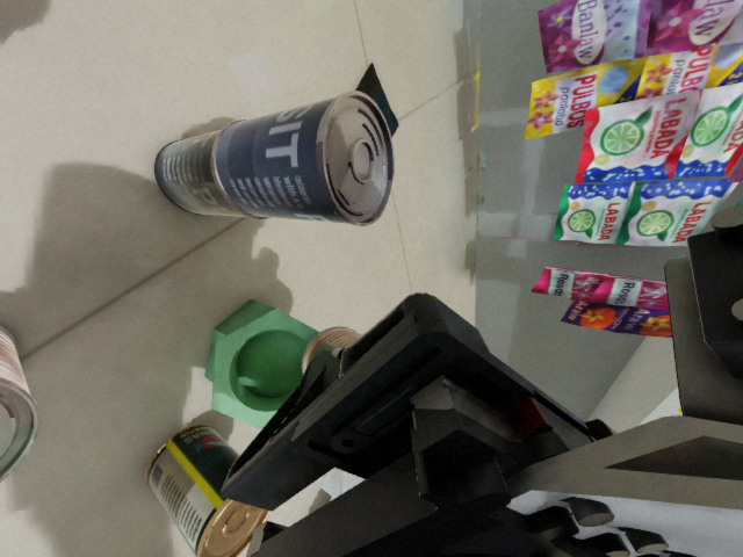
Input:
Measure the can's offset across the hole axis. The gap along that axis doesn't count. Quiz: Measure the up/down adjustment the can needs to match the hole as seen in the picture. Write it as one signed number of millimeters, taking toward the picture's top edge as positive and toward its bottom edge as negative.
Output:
-4 mm
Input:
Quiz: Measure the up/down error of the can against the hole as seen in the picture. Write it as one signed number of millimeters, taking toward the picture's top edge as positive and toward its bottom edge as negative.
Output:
+4 mm
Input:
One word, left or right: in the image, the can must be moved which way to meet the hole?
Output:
left
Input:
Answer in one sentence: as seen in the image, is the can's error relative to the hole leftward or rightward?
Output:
Its error is rightward.
